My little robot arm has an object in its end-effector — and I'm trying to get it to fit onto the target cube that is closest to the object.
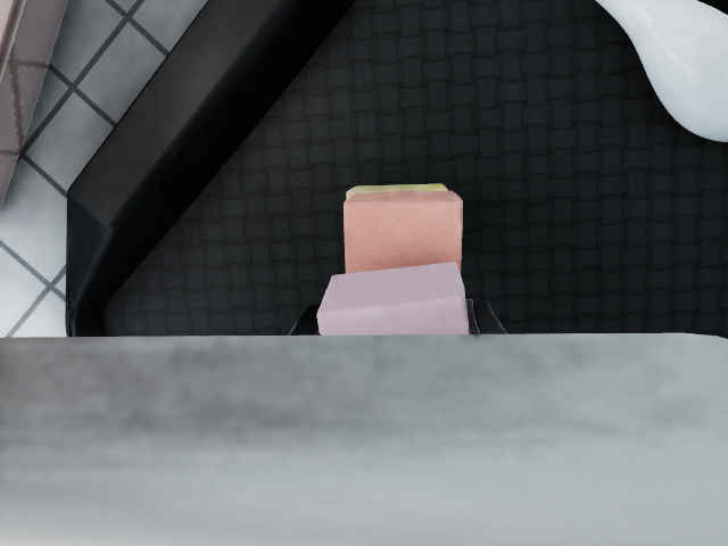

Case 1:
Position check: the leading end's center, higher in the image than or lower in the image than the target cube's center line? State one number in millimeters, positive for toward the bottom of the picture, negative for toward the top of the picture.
+16

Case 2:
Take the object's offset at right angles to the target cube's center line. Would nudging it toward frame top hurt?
No

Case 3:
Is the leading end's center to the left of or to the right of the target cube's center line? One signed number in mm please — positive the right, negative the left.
0

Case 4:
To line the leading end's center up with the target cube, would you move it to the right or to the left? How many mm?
0 mm

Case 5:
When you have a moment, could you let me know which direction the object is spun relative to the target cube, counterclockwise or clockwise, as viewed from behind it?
Counterclockwise

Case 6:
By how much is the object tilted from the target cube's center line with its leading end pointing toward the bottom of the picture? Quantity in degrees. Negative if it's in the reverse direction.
-4

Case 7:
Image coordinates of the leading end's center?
[400, 327]

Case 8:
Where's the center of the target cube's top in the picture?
[403, 259]

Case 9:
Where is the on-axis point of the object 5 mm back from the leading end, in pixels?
[400, 333]

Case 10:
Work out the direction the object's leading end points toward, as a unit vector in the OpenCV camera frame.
[0.06, -0.25, 0.97]

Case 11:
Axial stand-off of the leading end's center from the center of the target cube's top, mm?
Unclear when looking along the axis: about 0 to 18 mm. A side view would settle it.

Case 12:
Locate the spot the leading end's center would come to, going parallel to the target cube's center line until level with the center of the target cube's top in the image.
[401, 313]
